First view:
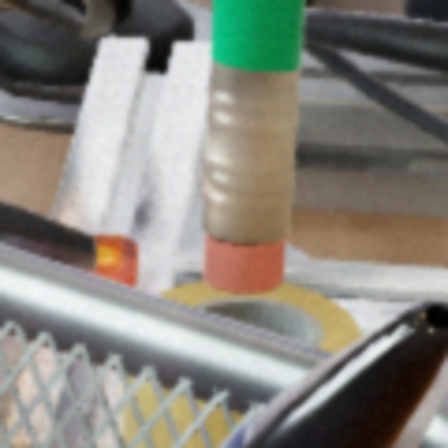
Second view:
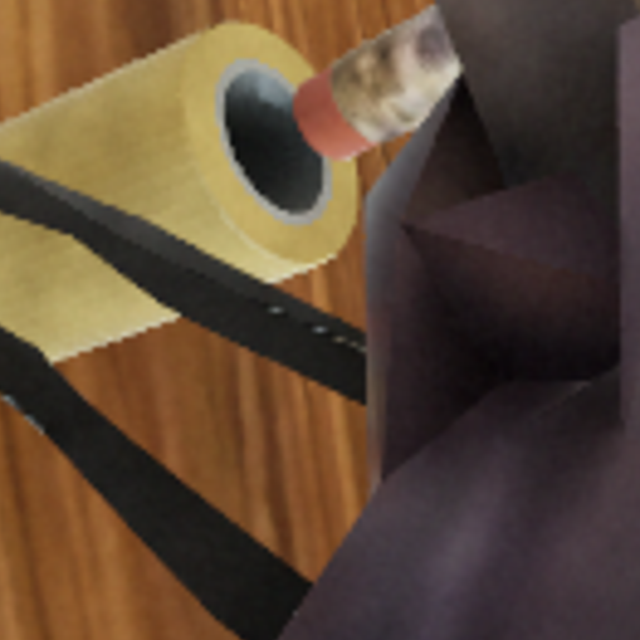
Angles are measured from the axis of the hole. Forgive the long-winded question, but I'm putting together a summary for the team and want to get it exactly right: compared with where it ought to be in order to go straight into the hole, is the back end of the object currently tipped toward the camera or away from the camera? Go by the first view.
Away
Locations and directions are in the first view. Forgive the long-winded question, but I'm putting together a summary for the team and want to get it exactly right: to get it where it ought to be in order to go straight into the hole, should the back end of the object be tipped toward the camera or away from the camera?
Toward
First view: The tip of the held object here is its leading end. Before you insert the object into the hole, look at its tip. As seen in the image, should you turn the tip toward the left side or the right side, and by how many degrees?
The right side, 2.2 degrees
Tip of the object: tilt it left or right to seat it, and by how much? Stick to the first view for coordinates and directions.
Right by 2.2°
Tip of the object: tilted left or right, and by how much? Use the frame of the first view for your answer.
Left by 2.2°
